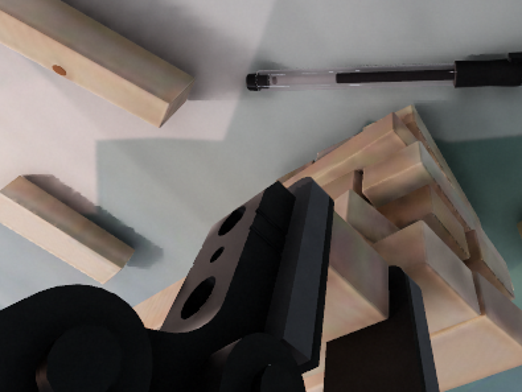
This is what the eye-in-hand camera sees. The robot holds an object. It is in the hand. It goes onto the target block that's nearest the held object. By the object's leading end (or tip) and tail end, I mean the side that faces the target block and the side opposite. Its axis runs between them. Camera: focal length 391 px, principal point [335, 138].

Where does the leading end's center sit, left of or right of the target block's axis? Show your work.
Leading end at [244, 288], target block at [340, 336]
Gap along the axis ≈ 1.0 mm
Pushed straight on, it lands at [246, 285]
Its miss has a component of 102.7 px left
Scale that way ≈ 3.63 px/mm
Offset = 102.7 / 3.63 = 28.3 mm
Answer: left

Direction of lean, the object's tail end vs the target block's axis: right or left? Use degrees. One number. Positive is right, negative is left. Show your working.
Leading end at [244, 288]
10 mm back along its center line: [232, 323]
If it were straight, that would be at [232, 323]
The difference has a component of 0.1 px right
At about 4.14 px/mm, that's 0.1 / 4.14 = 0.0 mm
Its tail end leans asin(0.0 / 10) = 0° that way
Answer: 0

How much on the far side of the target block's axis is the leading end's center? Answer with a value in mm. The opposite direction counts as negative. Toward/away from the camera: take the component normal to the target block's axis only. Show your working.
Leading end at [244, 288], target block at [340, 336]
Gap along the axis ≈ 1.0 mm
Pushed straight on, it lands at [246, 285]
Its miss has a component of 30.0 px towards the camera
Scale that way ≈ 2.16 px/mm
Offset = 30.0 / 2.16 = 13.9 mm
Answer: -13.9

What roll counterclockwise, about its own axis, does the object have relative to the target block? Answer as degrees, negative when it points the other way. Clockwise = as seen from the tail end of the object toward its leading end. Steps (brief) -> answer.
Across its leading end, its midline runs from [209, 261] to [277, 313]
Matched to the target block, that would run from [208, 261] to [278, 313]
So it's rolled about 2° clockwise
Answer: -2
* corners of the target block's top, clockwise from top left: [222, 352], [426, 259], [484, 316], [280, 389]
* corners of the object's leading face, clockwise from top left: [127, 309], [321, 195], [389, 263], [192, 351]
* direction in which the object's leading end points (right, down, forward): [0.10, -0.52, 0.85]
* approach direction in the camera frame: [0.11, -0.53, 0.84]
